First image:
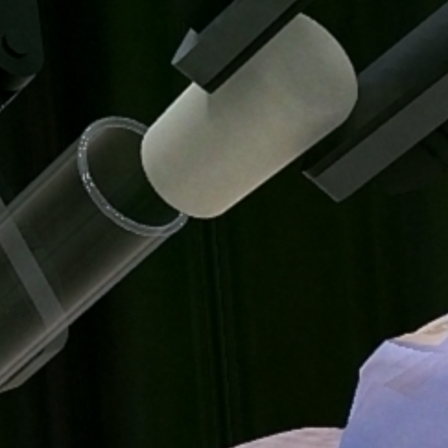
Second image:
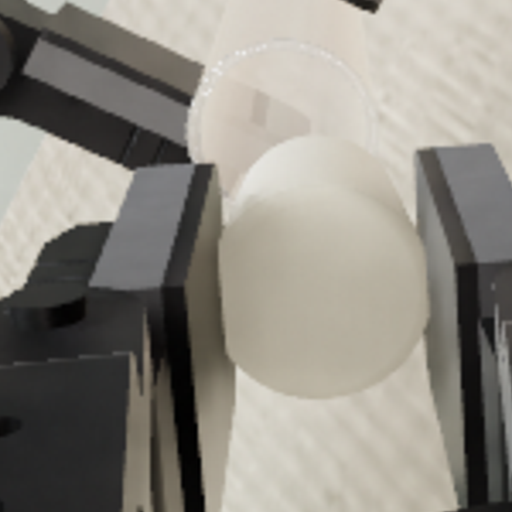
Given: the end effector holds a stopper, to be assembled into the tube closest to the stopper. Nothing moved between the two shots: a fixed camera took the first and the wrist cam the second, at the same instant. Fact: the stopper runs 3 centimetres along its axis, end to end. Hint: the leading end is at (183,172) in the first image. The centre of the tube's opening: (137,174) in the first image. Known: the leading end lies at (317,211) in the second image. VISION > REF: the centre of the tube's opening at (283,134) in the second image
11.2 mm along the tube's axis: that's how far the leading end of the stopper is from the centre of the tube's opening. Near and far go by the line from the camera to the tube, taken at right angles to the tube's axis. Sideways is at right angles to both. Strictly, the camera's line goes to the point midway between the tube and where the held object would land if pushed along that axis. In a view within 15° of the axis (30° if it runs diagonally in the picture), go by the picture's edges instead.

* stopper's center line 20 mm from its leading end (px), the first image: (264,100)
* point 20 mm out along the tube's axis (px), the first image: (213,104)
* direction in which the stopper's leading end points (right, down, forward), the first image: [-0.57, 0.50, 0.66]
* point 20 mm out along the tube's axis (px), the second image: (279,180)
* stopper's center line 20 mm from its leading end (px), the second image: (319,264)
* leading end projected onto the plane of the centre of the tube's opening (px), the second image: (318,184)
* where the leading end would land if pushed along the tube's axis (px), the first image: (141,211)
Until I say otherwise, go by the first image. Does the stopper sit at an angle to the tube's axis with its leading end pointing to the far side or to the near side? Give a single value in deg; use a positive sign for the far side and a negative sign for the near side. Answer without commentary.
-1
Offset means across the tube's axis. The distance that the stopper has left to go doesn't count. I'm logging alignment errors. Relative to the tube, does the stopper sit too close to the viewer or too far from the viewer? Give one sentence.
It sits too close to the viewer.
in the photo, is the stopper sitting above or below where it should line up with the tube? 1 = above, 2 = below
2
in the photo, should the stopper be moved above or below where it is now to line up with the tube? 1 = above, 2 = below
1
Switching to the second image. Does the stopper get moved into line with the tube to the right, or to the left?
left
